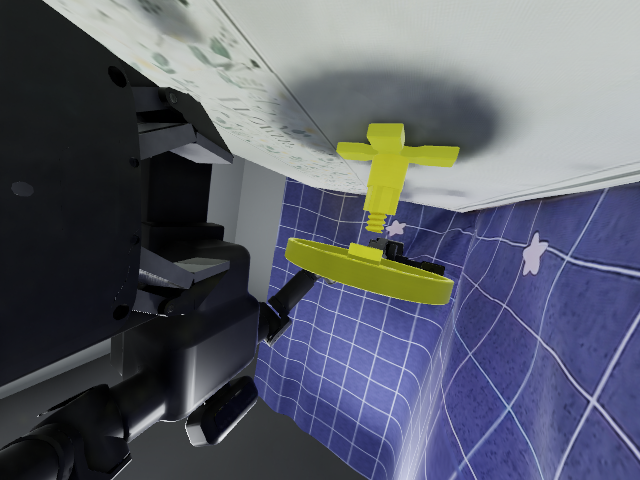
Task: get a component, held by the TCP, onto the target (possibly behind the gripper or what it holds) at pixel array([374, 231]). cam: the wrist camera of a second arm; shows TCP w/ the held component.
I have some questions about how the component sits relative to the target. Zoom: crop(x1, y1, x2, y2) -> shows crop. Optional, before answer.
crop(310, 210, 410, 310)
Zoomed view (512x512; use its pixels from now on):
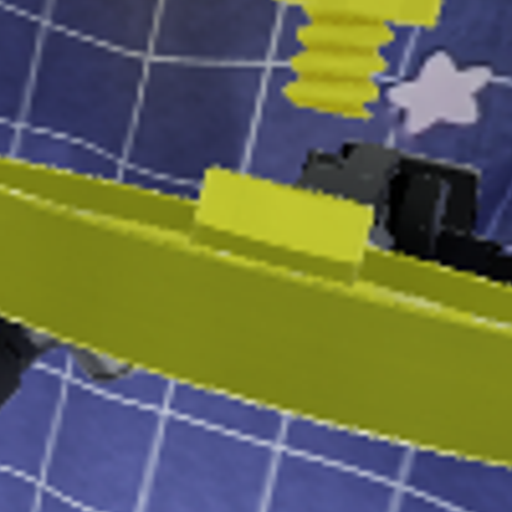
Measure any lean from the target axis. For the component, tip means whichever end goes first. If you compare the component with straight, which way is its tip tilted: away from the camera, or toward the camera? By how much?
Away from the camera, 8 degrees
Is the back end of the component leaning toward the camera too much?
Yes
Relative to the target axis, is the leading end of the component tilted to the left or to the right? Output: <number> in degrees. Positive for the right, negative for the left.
+1
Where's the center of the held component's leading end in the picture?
(290, 186)
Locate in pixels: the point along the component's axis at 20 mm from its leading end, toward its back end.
(269, 265)
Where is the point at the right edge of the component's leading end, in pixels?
(375, 207)
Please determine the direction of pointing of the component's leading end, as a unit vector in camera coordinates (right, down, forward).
[0.24, -0.97, -0.03]
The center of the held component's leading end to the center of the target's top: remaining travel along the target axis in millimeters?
20.3 mm
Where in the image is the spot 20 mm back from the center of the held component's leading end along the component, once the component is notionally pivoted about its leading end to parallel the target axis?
(272, 264)
